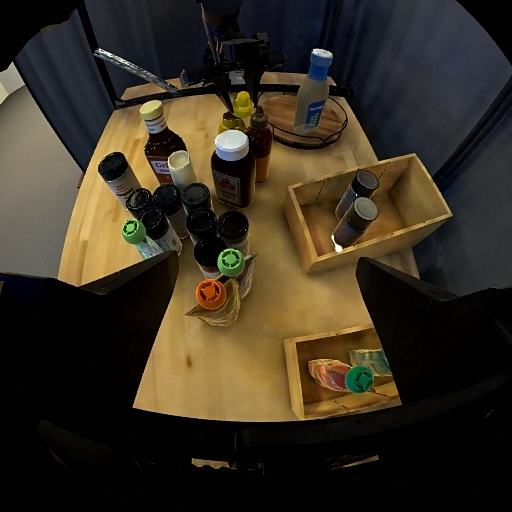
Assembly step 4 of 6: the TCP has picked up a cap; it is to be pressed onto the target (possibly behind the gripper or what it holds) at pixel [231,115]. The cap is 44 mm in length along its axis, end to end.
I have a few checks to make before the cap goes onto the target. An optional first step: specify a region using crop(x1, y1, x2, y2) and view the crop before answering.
crop(200, 60, 300, 160)
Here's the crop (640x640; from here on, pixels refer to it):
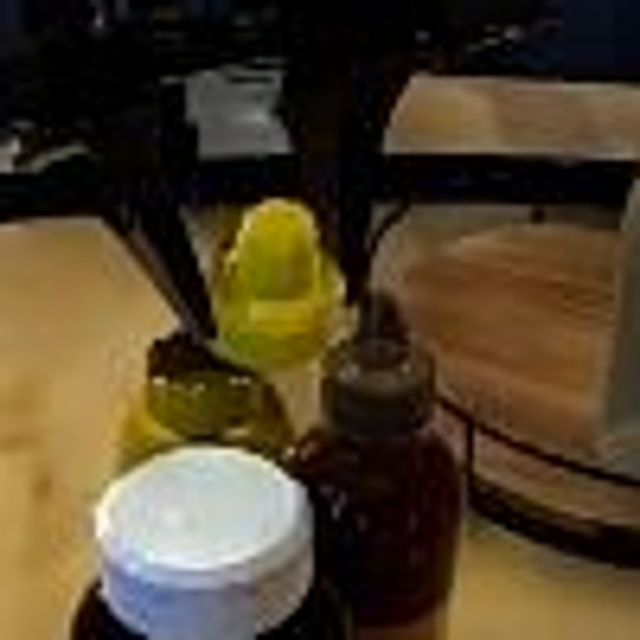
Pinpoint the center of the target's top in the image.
(203, 356)
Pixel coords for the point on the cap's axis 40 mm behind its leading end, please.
(278, 228)
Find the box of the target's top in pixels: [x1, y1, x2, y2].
[143, 324, 264, 391]
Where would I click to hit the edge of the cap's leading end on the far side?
(266, 270)
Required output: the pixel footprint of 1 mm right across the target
3.5
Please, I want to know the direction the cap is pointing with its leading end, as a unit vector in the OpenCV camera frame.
[-0.12, 0.13, 0.98]
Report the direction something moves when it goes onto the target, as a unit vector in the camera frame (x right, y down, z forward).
[-0.03, 0.37, 0.93]
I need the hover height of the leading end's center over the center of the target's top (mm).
6.7 mm
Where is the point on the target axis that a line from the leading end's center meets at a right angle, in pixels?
(202, 338)
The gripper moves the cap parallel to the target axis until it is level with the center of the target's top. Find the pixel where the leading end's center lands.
(267, 338)
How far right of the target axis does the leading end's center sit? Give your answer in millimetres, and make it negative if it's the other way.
18.6
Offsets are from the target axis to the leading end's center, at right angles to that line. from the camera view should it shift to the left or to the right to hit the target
to the left
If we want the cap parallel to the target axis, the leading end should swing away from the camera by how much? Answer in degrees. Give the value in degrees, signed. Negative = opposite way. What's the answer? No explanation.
-14.8
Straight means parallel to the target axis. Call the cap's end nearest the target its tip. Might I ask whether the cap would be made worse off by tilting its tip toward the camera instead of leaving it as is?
No
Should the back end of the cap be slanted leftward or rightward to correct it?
It should be slanted leftward.
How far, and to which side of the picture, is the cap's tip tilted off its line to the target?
4.2° to the left
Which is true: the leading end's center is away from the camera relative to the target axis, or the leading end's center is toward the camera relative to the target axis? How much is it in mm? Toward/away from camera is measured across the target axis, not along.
Unclear from this view: somewhere between 1.0 mm toward and 13.0 mm away. A closer look or another angle would help.
